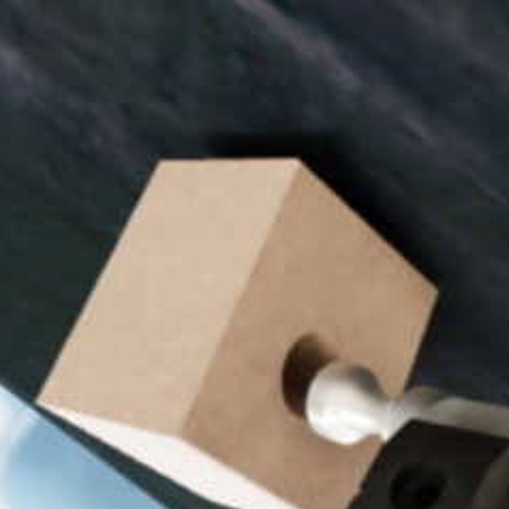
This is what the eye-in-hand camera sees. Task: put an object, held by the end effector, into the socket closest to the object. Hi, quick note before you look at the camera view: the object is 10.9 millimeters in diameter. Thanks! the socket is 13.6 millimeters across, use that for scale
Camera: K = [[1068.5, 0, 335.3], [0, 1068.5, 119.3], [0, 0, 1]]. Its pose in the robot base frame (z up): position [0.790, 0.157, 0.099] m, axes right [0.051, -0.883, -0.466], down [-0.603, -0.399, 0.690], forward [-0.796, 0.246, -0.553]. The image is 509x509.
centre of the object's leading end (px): (333, 398)
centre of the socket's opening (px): (311, 375)
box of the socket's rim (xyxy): [281, 331, 340, 419]
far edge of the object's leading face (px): (360, 403)
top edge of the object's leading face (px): (343, 360)
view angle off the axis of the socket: 48 degrees
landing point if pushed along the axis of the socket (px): (271, 386)
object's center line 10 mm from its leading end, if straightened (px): (387, 408)
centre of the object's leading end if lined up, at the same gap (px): (373, 386)
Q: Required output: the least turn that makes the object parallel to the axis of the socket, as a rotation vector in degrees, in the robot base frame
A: [6, 4, -1]
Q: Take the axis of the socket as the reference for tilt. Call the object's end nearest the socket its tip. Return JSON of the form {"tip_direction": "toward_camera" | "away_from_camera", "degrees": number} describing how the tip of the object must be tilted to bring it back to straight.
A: {"tip_direction": "toward_camera", "degrees": 4}
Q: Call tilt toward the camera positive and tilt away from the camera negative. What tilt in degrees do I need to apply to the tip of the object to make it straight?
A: +4°
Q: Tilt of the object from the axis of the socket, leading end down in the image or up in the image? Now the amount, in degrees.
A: up, 6 degrees
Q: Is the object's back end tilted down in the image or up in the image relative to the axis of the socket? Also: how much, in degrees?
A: down, 6 degrees
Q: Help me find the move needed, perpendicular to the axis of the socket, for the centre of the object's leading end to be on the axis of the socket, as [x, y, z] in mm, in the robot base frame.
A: [-4.9, -3.6, -6.6]
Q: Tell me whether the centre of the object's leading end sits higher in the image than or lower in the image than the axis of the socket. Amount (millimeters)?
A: lower, 2.7 mm
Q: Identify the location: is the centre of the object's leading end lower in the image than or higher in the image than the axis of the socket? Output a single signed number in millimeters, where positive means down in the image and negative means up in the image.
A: 2.7
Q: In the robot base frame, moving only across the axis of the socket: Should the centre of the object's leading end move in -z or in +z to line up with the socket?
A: -z
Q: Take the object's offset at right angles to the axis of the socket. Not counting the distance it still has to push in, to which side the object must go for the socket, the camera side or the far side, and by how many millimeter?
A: To the far side, 8.5 mm.
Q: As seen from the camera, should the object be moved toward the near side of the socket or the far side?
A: far
